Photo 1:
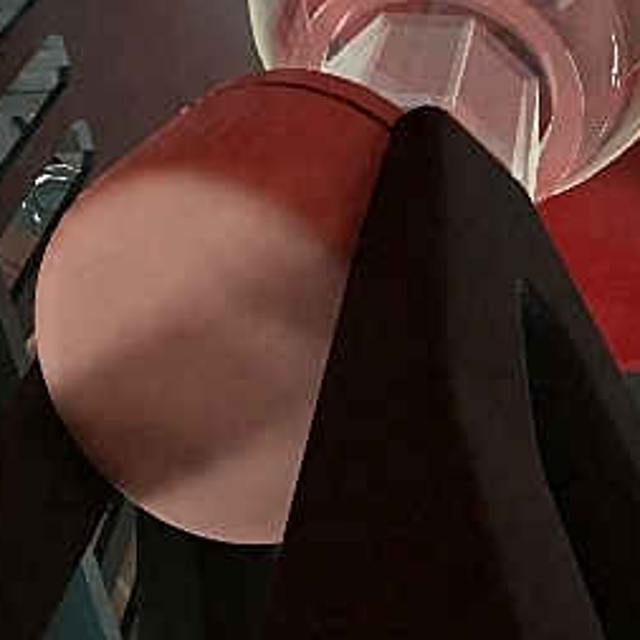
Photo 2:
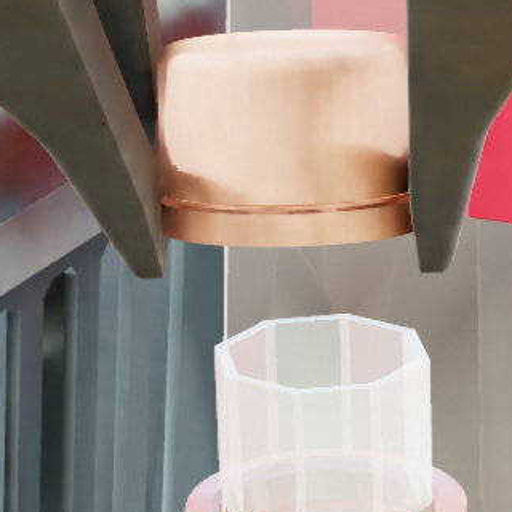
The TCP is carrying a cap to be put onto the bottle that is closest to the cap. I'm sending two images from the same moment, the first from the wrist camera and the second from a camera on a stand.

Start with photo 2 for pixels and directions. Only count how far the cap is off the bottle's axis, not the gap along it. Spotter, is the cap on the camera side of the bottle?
No

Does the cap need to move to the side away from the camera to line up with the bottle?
No

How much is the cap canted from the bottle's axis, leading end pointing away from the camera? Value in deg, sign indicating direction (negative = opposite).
-11.2

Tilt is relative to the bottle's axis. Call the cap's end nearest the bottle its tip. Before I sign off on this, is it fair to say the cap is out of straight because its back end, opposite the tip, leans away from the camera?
Yes

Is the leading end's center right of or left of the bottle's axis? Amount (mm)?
left, 2.7 mm

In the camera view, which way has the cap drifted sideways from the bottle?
To the left
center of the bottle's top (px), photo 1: [404, 201]
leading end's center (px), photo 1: [306, 238]
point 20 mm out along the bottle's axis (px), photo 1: [364, 342]
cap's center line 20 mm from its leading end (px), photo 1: [207, 360]
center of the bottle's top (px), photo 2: [321, 353]
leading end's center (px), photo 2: [292, 226]
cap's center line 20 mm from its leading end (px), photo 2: [287, 46]
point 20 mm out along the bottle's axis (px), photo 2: [316, 181]
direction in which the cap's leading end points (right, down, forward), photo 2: [0.03, 0.98, 0.18]
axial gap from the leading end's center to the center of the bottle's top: 12.5 mm
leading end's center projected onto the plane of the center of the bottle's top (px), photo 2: [296, 331]
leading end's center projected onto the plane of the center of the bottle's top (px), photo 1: [337, 160]

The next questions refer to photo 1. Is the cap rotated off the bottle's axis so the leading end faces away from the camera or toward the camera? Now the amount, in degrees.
away, 6.7°

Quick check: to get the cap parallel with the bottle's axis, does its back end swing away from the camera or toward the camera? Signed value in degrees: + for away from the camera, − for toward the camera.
6.7
